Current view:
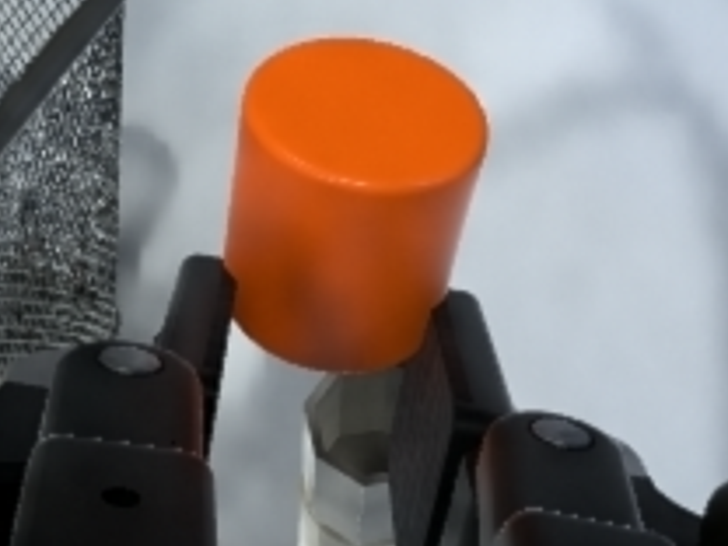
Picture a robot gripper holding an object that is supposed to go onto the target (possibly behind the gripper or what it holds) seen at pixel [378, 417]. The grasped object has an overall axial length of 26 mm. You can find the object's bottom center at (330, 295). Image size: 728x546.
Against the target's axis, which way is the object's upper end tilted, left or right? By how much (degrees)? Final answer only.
6° right
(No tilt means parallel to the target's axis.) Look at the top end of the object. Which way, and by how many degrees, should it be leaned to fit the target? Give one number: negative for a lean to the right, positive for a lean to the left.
+6°
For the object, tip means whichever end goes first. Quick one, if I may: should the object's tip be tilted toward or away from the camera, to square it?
Away
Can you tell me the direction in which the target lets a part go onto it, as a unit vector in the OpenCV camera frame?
[0.08, 0.46, 0.88]
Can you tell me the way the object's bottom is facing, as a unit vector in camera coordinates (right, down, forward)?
[-0.06, 0.66, 0.75]
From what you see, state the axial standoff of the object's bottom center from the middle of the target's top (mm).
27
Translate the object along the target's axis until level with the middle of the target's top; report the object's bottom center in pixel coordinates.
(327, 406)
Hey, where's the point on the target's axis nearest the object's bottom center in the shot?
(390, 307)
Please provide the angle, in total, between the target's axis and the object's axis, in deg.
16
